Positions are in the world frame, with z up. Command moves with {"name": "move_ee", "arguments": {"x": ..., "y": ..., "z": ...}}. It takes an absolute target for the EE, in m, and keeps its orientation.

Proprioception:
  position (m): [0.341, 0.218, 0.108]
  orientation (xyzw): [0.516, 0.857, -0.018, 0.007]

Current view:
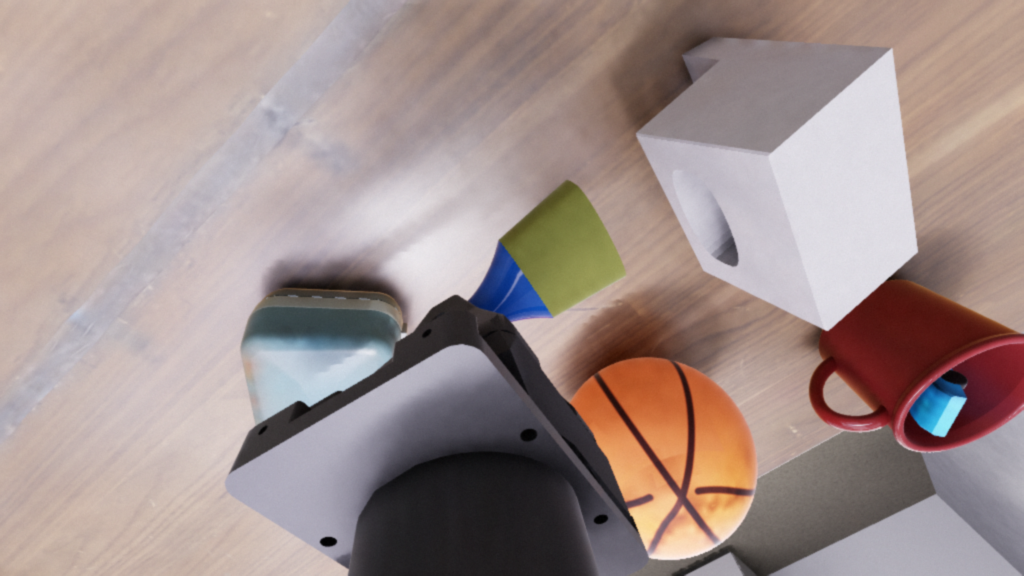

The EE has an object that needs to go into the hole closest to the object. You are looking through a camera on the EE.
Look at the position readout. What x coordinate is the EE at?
0.341

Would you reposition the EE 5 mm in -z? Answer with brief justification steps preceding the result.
Now at [0.341, 0.218, 0.108]
Move by [0.000, 0.000, -0.005]
x: 0.341 + 0.000 = 0.341
y: 0.218 + 0.000 = 0.218
z: 0.108 - 0.005 = 0.103
Answer: {"name": "move_ee", "arguments": {"x": 0.341, "y": 0.218, "z": 0.103}}
